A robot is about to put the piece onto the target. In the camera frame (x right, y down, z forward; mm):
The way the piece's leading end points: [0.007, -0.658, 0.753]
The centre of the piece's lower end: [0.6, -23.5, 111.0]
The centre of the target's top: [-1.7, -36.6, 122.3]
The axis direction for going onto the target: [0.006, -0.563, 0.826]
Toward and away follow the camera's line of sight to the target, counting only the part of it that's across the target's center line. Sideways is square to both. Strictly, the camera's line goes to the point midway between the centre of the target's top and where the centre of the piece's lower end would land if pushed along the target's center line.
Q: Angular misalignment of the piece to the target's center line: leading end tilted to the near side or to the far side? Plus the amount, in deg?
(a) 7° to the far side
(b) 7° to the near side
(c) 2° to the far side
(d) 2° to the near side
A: b
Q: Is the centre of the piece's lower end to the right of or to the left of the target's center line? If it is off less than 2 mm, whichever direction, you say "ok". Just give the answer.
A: Right
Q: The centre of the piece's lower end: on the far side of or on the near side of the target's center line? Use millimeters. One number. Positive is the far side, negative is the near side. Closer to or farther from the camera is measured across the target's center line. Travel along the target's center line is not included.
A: 4.4
